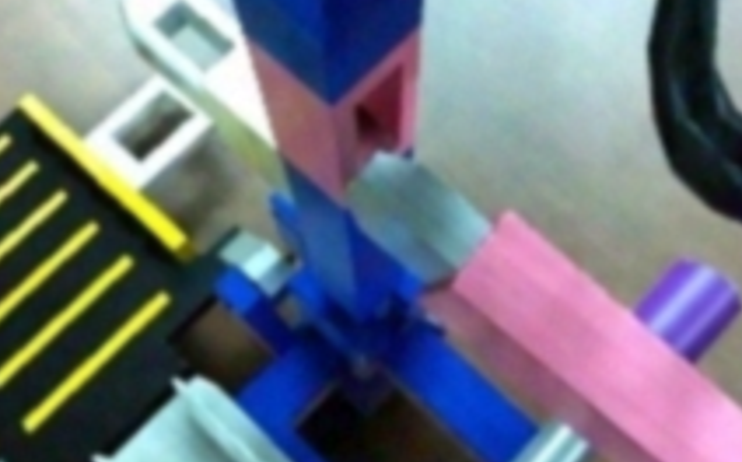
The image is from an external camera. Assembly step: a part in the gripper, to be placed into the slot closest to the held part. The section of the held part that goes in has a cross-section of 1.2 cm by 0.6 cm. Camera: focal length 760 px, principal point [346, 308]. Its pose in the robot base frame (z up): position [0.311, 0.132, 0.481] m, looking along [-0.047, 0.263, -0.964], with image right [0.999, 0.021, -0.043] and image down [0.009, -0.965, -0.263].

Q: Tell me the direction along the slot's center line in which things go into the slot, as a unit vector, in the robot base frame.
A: [-0.73, 0.68, 0.00]

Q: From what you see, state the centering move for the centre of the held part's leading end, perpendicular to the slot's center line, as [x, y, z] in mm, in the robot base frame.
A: [3.6, 3.9, -0.2]

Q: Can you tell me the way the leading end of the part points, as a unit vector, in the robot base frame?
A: [-0.77, 0.57, 0.29]

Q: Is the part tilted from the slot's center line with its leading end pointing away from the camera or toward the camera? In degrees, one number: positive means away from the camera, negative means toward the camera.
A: -18

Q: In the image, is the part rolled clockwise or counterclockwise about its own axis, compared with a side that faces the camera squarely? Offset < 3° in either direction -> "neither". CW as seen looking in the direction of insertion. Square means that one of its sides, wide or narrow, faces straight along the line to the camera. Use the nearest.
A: Clockwise

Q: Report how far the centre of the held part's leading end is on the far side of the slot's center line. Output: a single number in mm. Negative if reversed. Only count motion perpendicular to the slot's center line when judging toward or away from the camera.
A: -2.0
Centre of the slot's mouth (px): [378, 126]
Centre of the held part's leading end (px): [358, 173]
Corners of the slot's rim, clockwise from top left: [354, 107], [403, 61], [399, 142], [358, 181]
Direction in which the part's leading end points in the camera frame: [-0.77, -0.63, -0.09]
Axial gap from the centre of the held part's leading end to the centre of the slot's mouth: 2.2 mm
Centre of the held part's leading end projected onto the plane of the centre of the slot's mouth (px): [343, 160]
